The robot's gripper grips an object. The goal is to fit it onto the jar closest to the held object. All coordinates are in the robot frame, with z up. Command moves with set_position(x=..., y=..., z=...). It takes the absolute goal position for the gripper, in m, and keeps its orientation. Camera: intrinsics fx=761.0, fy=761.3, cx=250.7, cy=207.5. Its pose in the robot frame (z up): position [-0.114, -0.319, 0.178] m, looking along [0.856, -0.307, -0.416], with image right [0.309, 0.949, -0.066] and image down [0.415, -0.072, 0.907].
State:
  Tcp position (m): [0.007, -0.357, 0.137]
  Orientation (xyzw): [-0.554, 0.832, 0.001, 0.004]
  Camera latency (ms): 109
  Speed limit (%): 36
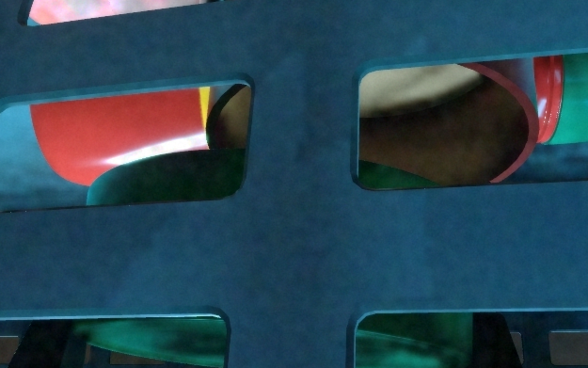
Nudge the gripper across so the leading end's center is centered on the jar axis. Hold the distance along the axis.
set_position(x=0.008, y=-0.341, z=0.137)
